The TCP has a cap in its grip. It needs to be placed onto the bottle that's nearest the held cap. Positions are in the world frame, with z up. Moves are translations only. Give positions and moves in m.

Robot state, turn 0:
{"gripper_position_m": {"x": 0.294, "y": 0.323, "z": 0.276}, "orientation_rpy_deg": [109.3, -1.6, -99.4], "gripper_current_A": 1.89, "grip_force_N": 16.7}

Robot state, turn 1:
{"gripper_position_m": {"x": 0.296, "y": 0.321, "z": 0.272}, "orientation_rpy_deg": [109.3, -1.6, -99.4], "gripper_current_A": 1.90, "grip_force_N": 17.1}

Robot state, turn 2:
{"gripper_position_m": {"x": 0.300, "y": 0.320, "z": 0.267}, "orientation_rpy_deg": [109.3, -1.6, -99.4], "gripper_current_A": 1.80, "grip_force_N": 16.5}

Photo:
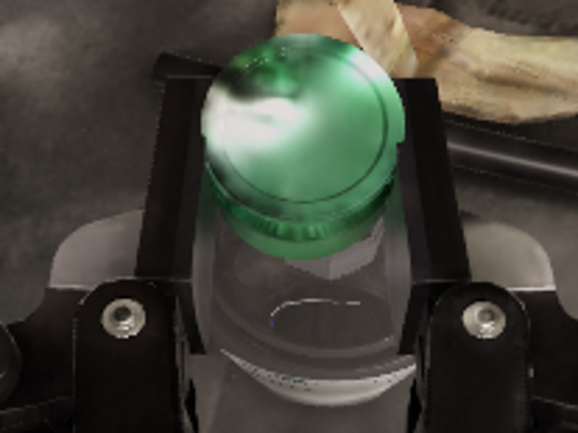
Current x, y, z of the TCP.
{"x": 0.300, "y": 0.320, "z": 0.267}
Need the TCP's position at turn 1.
{"x": 0.296, "y": 0.321, "z": 0.272}
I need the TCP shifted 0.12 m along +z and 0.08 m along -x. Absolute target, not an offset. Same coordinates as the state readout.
{"x": 0.220, "y": 0.320, "z": 0.387}
